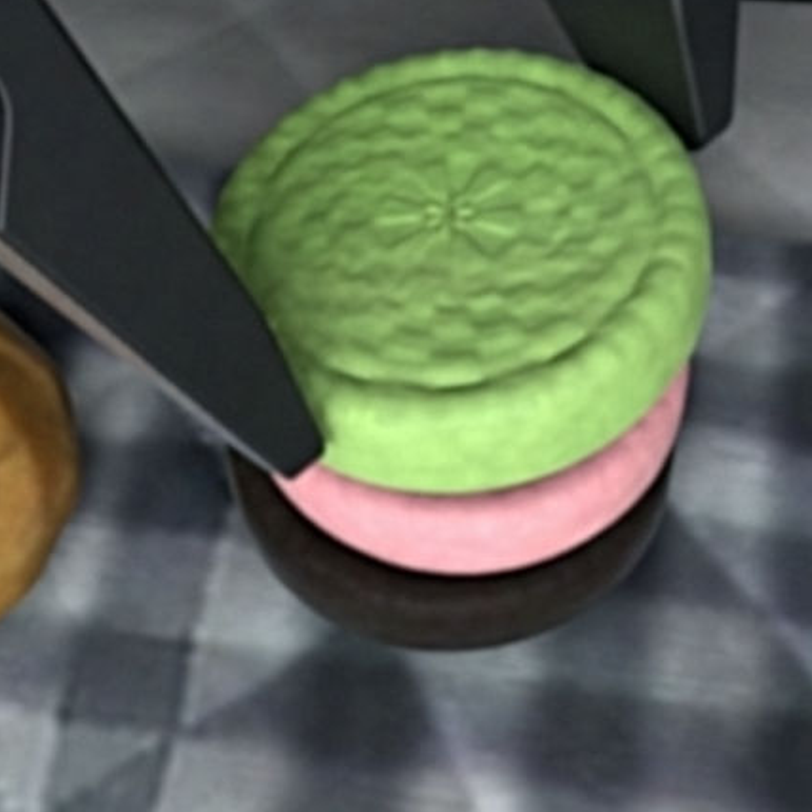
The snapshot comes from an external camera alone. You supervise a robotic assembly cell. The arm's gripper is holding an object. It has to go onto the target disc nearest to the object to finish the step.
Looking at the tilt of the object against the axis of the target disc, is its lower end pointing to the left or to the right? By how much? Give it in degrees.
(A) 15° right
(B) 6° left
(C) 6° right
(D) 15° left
C

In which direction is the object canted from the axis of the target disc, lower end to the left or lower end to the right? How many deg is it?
6° right

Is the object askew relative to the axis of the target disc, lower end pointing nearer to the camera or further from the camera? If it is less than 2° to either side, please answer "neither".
Nearer

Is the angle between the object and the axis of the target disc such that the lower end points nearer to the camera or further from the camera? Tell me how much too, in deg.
5° nearer
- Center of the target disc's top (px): (464, 321)
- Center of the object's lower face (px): (465, 293)
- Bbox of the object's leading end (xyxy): [228, 121, 706, 497]
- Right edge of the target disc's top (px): (685, 311)
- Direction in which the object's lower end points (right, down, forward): [0.11, 0.60, 0.79]
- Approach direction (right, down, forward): [0.00, 0.53, 0.85]
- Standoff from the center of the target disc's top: 3 mm
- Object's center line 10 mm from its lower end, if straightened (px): (462, 223)
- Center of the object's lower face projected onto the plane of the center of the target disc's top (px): (466, 315)
